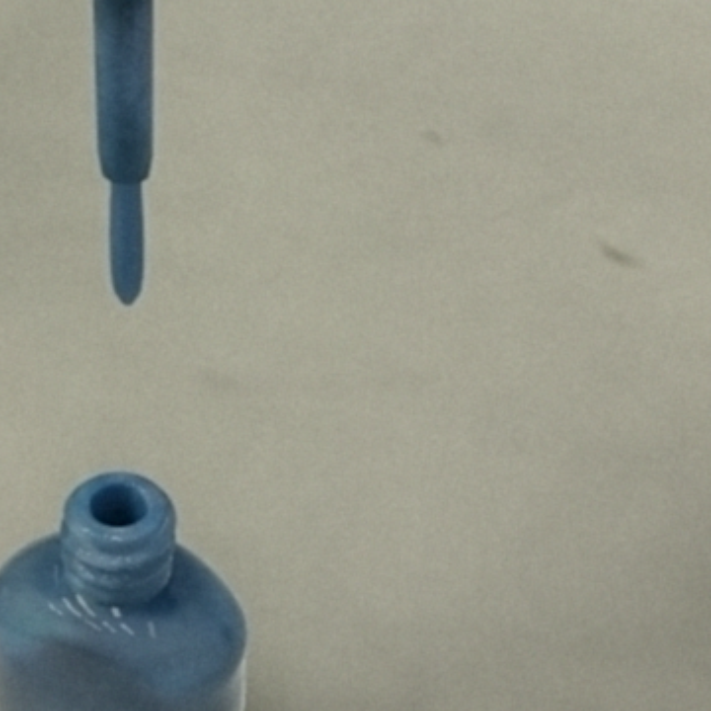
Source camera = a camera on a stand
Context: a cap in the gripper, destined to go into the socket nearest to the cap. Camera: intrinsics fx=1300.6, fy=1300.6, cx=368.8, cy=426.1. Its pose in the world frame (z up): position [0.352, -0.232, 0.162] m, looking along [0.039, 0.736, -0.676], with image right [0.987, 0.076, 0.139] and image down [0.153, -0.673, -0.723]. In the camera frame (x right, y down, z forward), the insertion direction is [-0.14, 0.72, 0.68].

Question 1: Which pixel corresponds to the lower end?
[127, 301]

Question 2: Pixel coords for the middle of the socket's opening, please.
[118, 504]

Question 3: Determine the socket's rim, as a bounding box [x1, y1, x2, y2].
[90, 484, 147, 525]

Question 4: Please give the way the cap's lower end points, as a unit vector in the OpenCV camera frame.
[-0.11, 0.76, 0.64]

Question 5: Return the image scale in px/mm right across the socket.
9.3

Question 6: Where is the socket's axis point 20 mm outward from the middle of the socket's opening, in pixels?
[120, 366]

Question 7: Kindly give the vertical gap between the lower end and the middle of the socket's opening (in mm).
29.7 mm

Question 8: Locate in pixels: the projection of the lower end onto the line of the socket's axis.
[121, 289]

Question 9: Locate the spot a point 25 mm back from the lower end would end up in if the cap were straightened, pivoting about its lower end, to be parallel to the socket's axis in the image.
[131, 55]

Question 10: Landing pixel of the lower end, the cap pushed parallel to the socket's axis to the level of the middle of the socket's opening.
[124, 516]

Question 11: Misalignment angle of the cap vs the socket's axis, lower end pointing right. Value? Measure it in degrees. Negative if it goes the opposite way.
1.5

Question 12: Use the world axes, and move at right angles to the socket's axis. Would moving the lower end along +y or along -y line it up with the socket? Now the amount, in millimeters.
+y, 1.6 mm

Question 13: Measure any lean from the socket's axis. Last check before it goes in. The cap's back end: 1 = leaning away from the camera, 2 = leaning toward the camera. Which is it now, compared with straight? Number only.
1

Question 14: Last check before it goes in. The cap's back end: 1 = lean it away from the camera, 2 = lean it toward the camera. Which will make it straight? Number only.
2

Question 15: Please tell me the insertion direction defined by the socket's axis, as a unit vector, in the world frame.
[0.00, 0.00, -1.00]

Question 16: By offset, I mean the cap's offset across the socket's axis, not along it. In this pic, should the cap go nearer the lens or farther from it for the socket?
Farther

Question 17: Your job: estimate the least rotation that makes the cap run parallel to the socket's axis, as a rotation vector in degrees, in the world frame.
[3, 2, 0]
